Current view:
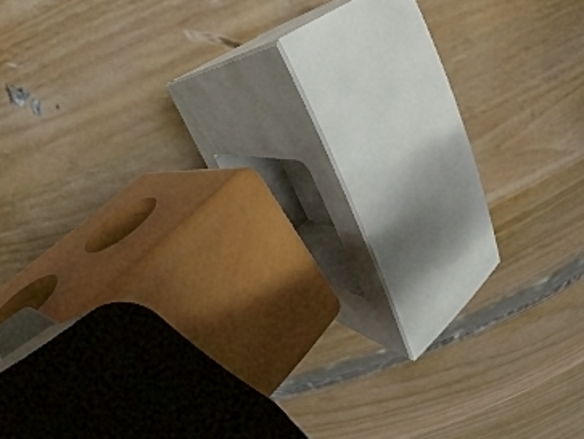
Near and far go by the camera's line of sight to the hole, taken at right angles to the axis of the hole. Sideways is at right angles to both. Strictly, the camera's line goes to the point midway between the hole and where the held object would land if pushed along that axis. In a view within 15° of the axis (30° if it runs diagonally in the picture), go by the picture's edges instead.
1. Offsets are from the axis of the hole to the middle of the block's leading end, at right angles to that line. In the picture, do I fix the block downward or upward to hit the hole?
Fix it downward in the picture.
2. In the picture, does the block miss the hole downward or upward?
It misses upward in the picture.
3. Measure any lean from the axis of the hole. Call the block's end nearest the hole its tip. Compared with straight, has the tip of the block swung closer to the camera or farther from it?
farther
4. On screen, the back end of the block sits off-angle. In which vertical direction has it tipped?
Down
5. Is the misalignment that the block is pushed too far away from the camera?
No
